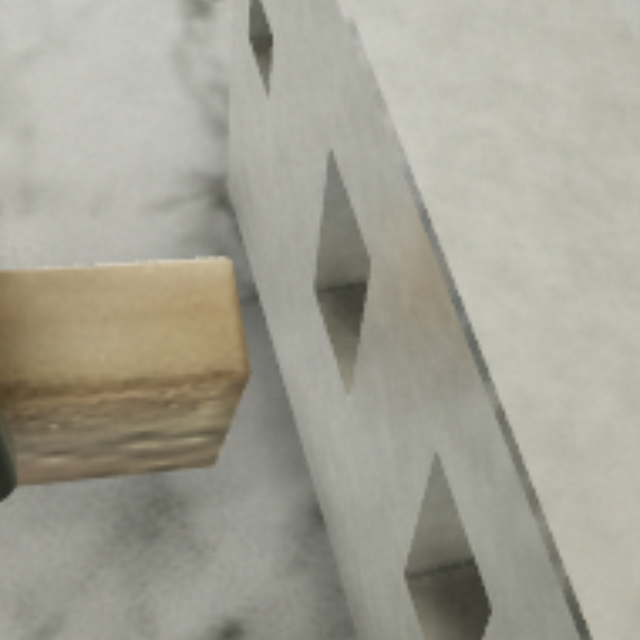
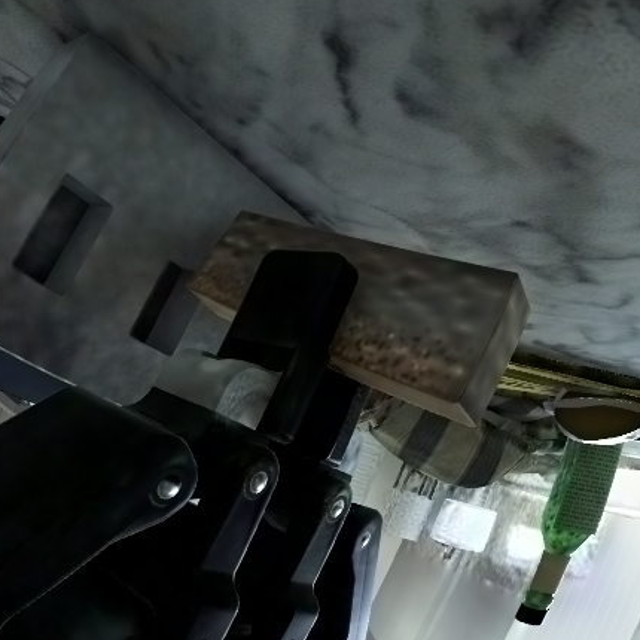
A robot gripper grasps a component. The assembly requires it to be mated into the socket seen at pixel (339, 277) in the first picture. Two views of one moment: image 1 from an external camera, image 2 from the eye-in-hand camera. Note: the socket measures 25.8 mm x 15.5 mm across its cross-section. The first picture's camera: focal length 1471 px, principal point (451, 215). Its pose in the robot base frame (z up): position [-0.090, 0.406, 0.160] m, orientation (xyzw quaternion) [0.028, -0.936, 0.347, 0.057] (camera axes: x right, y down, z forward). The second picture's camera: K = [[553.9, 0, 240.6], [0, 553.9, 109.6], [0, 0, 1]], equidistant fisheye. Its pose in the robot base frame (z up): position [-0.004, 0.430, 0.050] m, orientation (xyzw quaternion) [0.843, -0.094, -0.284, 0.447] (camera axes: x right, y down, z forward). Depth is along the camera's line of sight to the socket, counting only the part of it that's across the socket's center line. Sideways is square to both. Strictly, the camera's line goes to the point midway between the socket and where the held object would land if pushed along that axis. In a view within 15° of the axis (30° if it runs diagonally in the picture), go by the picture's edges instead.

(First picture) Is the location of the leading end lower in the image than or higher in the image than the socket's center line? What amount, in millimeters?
7.1 mm lower

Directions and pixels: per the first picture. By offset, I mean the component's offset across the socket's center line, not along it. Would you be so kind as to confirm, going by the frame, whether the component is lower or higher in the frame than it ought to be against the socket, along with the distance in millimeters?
Lower, 7.1 mm

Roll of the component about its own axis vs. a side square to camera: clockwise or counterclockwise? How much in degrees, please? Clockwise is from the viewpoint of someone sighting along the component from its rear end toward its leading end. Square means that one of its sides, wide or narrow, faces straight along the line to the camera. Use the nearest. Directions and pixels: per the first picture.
25° counterclockwise

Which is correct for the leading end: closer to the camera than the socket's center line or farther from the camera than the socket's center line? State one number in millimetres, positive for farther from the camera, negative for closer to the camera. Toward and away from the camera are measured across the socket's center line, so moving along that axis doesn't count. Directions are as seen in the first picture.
+13.9

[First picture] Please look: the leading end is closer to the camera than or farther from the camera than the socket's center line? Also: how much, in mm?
13.9 mm farther

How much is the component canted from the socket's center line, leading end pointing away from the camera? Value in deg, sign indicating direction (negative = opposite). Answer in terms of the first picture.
+4

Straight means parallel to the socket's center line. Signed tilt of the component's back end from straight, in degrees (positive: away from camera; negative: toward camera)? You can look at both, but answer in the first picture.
-4°

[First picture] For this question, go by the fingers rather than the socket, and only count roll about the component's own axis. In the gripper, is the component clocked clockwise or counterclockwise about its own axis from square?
Clockwise

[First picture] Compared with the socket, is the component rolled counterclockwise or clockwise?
Clockwise

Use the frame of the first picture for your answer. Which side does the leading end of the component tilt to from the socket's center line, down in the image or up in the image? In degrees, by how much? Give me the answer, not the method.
6° down

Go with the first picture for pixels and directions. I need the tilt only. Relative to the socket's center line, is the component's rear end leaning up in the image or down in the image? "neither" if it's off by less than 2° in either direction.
Up
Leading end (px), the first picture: (225, 365)
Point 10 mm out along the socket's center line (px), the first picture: (246, 294)
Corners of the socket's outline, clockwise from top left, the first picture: (329, 142), (371, 262), (349, 403), (313, 289)
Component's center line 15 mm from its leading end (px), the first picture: (88, 376)
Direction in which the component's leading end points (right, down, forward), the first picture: [0.94, -0.04, 0.35]
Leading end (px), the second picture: (228, 261)
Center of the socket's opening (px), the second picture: (172, 304)
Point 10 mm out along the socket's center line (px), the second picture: (194, 311)
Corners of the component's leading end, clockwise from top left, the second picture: (240, 207), (269, 241), (216, 314), (182, 284)
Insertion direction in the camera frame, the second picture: [-0.64, 0.10, 0.76]
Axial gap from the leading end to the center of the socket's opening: 11.6 mm
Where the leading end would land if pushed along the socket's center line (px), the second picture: (201, 257)
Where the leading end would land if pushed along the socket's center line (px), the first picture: (325, 346)

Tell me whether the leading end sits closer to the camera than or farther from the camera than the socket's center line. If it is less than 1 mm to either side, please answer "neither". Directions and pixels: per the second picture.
Farther

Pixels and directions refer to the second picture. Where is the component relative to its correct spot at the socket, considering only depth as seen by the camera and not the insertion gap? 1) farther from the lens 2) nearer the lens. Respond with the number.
1
